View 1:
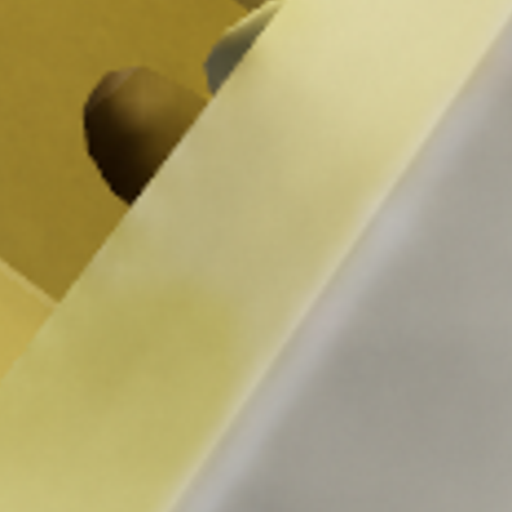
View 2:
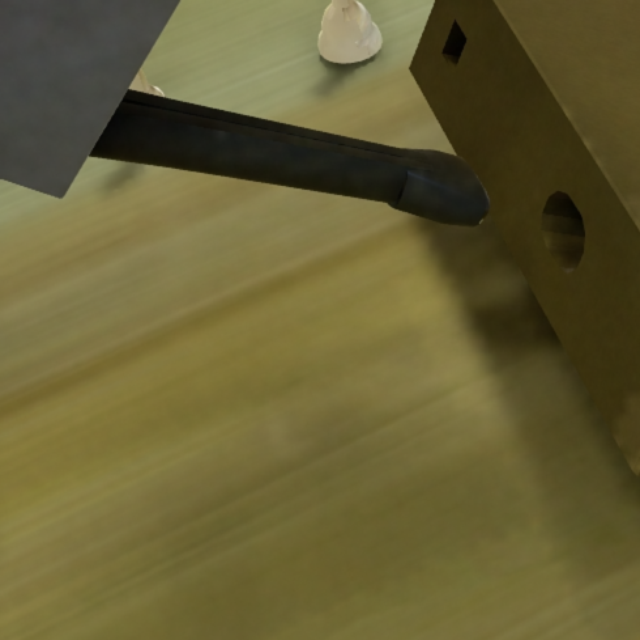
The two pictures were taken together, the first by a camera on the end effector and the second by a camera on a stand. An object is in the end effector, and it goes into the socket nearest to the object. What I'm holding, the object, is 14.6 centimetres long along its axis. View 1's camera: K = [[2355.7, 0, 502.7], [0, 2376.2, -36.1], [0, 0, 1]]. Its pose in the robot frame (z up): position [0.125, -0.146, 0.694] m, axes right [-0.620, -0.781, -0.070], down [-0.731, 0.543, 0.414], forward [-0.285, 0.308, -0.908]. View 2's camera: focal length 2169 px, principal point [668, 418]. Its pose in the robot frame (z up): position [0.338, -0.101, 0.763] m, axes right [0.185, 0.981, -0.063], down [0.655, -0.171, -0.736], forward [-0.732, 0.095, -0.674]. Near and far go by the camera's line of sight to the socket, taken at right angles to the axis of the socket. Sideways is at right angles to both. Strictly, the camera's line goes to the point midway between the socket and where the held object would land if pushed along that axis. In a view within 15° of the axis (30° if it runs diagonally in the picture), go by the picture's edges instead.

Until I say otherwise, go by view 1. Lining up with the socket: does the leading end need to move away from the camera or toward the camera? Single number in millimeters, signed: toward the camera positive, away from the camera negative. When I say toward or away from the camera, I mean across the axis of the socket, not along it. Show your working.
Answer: View 1: leading end at [297, 130], socket at [189, 168]
View 2: leading end at [476, 193], socket at [563, 230]
Let g be the gap along the axis, d the offset away from view 1's camera, and s the offset downward in view 1
s ≈ 2.0 mm
In view 1 it looks 5.8 mm out along the axis: 0.54 g + 0.84 d - 0.01 s = 5.8
In view 2 it looks 12.8 mm out along the axis: 0.88 g + 0.36 d + 0.32 s = 12.8
Solving: g = 14.9 mm, d = -2.7 mm
Final answer: -2.7
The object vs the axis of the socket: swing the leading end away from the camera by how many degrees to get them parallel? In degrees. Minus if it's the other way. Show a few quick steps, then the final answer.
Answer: If it were straight, the object would be seen about 35° from end-on
It's seen about 34° from end-on
Its tail end leans 35 - 34 = 1° toward the camera, so its leading end points away from the camera
Final answer: -1
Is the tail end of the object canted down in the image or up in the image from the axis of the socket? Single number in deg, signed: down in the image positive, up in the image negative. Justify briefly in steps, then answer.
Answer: Leading end at [297, 130]
10 mm back along its center line: [387, 64]
If it were straight, that would be at [388, 61]
The difference has a component of 1.1 px down in the image
At about 19.7 px/mm, that's 1.1 / 19.7 = 0.1 mm
Its tail end leans asin(0.1 / 10) = 1° that way, so its leading end points up in the image
Final answer: 1
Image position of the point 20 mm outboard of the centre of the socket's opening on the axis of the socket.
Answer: [352, 41]
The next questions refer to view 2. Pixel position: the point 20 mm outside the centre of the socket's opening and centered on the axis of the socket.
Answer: [438, 211]
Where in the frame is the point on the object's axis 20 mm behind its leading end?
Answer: [346, 170]
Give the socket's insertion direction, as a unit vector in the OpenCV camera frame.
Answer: [0.84, 0.09, 0.53]
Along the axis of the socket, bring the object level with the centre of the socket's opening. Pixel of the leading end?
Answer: [568, 208]
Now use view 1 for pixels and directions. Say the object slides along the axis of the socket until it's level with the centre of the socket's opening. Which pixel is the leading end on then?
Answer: [179, 218]
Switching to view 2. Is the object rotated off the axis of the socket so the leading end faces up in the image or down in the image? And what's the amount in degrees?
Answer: 1° down
